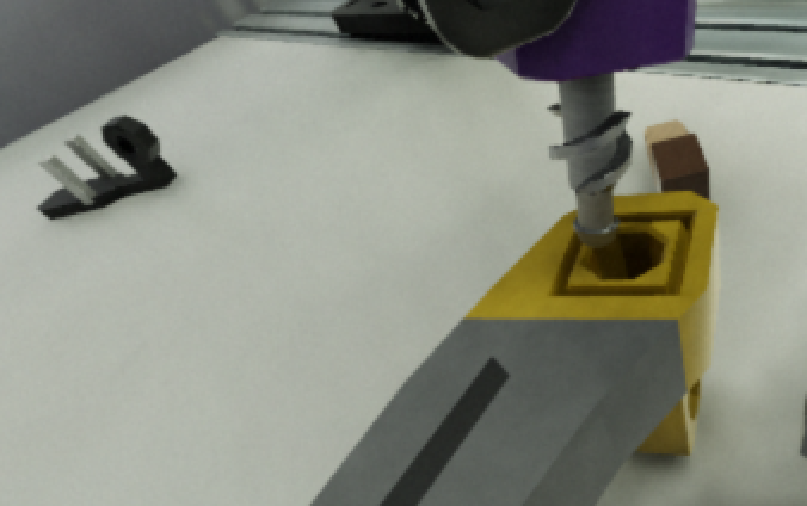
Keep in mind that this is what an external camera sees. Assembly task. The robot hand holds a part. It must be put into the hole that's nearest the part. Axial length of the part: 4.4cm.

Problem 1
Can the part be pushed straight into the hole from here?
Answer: No. Tilt the part's tail end 10° to the left and 5° toward the viewer, pivoting on its lower end. Shift the part 4 mm to the right. Then slide it straight in.
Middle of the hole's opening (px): [624, 251]
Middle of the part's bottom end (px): [597, 240]
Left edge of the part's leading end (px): [577, 242]
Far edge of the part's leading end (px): [595, 230]
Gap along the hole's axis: 2 mm
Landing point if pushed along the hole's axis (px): [600, 253]
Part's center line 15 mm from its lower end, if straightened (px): [571, 137]
